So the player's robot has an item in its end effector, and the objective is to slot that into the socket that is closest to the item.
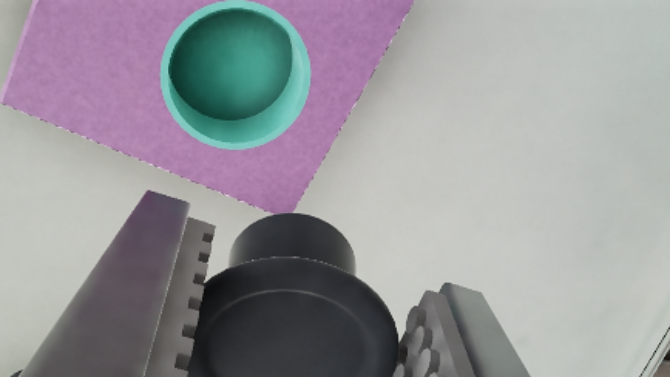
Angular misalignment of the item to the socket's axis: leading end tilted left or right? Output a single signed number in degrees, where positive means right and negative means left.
13
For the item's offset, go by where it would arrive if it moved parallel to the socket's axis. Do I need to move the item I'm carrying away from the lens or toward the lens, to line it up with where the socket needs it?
I need to move it toward the lens.
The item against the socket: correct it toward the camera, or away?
toward the camera
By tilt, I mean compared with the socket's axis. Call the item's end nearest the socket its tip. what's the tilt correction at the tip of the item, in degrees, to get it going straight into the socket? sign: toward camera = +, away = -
-2°
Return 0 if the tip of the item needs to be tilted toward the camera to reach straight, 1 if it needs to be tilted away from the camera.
1
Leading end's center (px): (292, 264)
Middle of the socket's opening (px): (236, 78)
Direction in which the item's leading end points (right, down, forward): [0.02, -0.62, 0.79]
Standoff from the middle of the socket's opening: 31 mm
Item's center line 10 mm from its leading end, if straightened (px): (306, 309)
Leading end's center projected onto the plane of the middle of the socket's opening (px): (260, 165)
